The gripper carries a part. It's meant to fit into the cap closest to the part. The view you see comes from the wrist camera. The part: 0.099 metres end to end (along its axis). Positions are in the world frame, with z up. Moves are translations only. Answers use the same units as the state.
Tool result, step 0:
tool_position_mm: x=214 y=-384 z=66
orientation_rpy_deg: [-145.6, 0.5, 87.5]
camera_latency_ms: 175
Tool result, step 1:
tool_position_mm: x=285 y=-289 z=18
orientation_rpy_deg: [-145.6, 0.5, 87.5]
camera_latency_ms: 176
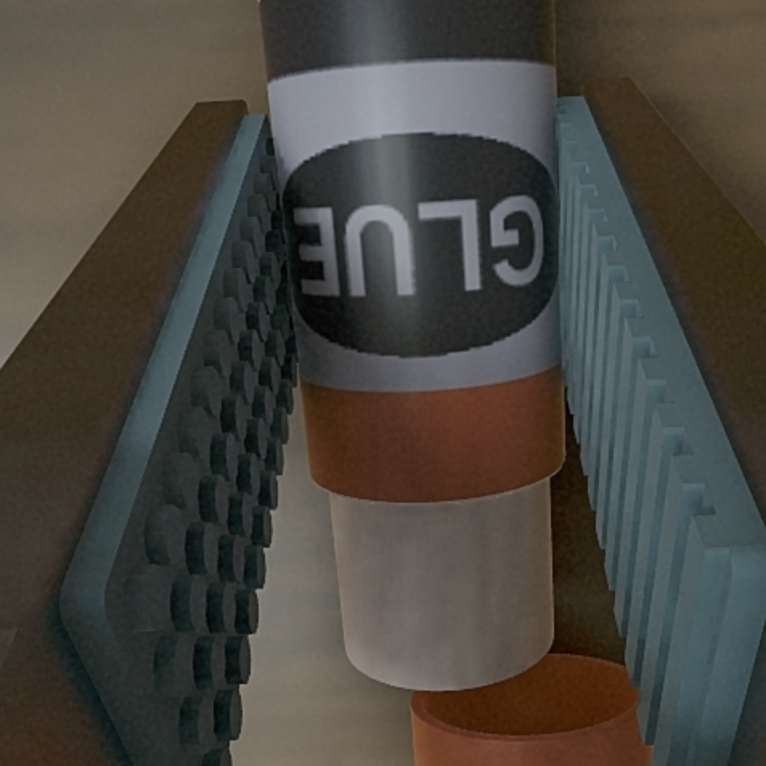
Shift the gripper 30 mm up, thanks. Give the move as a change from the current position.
x=0 y=0 z=30
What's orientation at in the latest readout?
[-145.6, 0.5, 87.5]
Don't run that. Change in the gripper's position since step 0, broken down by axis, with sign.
x=71 y=95 z=-48
